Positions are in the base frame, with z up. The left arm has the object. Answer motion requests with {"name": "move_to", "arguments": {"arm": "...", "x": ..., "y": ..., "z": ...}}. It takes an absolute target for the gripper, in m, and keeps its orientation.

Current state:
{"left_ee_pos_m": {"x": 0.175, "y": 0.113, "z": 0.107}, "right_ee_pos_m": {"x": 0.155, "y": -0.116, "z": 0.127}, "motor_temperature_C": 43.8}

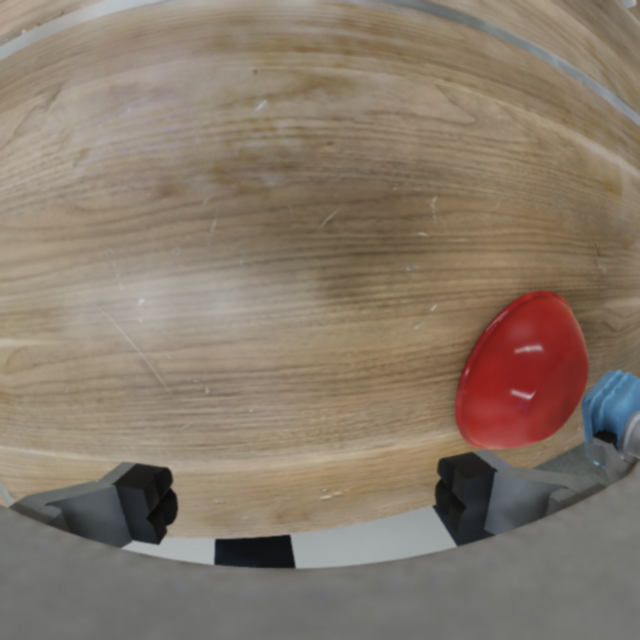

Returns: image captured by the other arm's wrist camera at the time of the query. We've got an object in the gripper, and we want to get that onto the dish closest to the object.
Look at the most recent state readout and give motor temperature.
43.8 C
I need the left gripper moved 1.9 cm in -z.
{"name": "move_to", "arguments": {"arm": "left", "x": 0.175, "y": 0.113, "z": 0.088}}
